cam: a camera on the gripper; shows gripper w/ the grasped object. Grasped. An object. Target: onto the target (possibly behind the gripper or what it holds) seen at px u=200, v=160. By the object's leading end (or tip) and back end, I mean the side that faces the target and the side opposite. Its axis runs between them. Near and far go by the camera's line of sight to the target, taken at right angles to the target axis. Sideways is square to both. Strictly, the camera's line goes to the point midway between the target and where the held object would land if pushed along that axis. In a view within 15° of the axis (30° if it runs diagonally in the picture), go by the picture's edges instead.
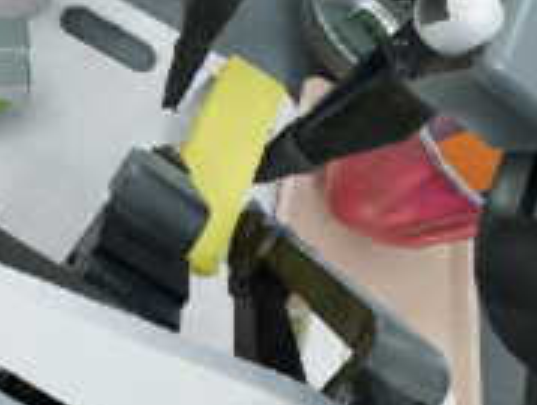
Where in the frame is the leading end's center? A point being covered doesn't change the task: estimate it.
[213, 160]

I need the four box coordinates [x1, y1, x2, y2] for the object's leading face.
[138, 63, 272, 281]

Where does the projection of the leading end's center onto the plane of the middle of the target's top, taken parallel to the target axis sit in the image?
[201, 170]

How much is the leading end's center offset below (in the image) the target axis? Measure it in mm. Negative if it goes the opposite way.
3

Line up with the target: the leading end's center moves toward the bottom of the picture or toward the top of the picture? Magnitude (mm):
3 mm up

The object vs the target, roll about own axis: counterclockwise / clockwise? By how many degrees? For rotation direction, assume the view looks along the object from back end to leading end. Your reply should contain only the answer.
13 deg counterclockwise

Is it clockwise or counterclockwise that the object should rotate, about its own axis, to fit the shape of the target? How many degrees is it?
13 deg clockwise

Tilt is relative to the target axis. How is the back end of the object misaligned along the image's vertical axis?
Tilted down

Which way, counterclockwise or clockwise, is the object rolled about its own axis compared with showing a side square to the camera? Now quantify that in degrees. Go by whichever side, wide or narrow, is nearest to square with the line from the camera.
33 deg counterclockwise

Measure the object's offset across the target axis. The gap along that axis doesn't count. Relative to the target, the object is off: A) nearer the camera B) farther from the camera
A

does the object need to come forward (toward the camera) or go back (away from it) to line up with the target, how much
back, 2 mm
